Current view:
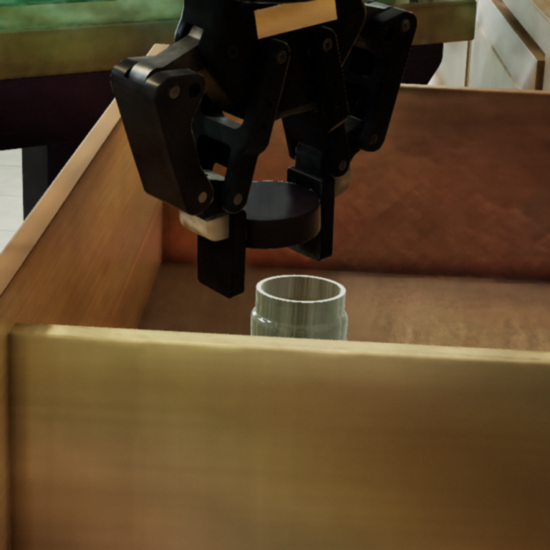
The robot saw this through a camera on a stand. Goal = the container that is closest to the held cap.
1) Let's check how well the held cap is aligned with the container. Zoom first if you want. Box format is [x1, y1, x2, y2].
[130, 150, 420, 440]
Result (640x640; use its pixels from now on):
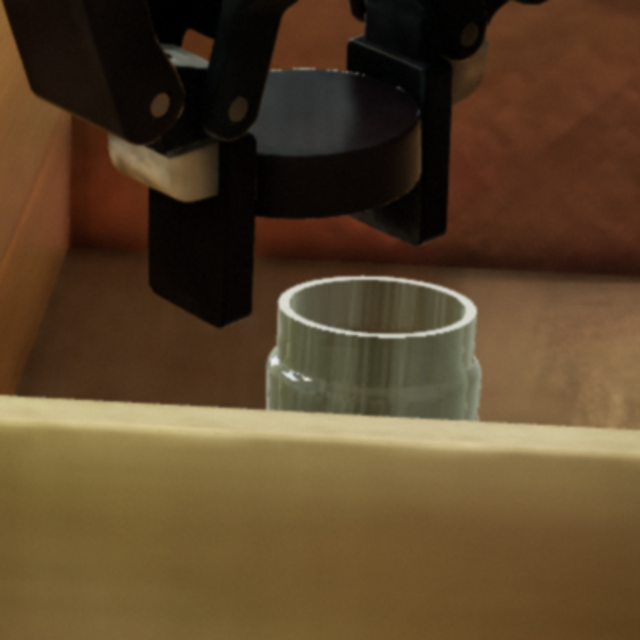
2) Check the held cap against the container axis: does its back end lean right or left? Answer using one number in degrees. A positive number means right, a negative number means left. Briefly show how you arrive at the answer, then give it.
Leading end at (301, 171)
10 mm back along its center line: (300, 121)
If it were straight, that would be at (303, 119)
The difference has a component of 2.5 px left
At about 5.46 px/mm, that's 2.5 / 5.46 = 0.5 mm
Its back end leans asin(0.5 / 10) = 3° that way, so its leading end points right
Answer: -3
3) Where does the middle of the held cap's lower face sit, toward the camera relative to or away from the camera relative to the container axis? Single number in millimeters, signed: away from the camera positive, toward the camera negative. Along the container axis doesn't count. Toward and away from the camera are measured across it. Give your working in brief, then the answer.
Leading end at (301, 171), container at (377, 305)
Gap along the axis ≈ 32.7 mm
Pushed straight on, it lands at (295, 339)
Its miss has a component of 36.8 px toward the camera
Scale that way ≈ 1.64 px/mm
Offset = 36.8 / 1.64 = 22.4 mm
Answer: -22.4
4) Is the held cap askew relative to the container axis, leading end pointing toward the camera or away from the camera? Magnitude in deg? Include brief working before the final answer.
If it were straight, the held cap would be seen about 74° from end-on
It's seen about 67° from end-on
Its back end leans 74 - 67 = 7° toward the camera, so its leading end points away from the camera
Answer: away, 7°
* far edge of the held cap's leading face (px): (303, 125)
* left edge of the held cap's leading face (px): (181, 171)
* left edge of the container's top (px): (277, 301)
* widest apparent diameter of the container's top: 199 px
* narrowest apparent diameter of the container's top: 61 px
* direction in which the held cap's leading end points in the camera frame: [0.01, 0.91, 0.42]
